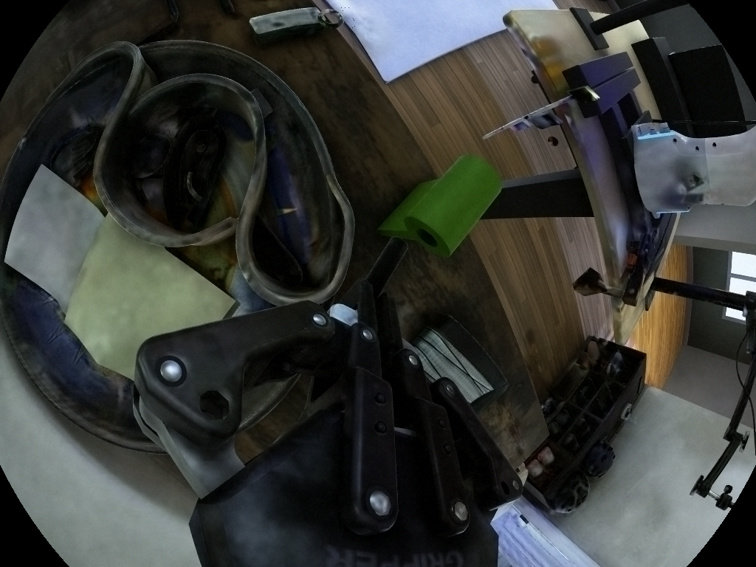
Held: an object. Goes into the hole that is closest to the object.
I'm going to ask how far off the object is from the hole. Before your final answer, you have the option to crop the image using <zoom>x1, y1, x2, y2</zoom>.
<zoom>320, 170, 460, 310</zoom>
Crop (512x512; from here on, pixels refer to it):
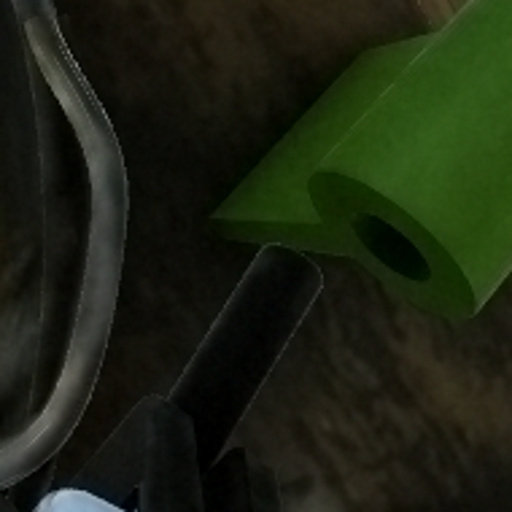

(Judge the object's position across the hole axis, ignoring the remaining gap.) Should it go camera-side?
No.

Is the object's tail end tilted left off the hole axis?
no

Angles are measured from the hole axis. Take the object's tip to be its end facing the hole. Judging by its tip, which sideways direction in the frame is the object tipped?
Left

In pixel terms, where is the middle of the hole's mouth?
x=390, y=247

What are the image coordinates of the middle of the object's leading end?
x=297, y=257

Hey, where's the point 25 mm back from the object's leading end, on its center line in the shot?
x=202, y=409

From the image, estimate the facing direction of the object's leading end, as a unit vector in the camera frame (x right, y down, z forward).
[0.53, -0.85, 0.07]

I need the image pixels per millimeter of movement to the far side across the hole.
2.3

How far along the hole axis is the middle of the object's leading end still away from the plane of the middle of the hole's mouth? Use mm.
11.2 mm

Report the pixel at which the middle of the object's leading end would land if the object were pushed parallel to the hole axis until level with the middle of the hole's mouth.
x=347, y=201

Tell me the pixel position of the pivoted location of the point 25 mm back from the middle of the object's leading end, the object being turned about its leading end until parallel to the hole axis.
x=179, y=392

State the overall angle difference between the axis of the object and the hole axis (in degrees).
9°
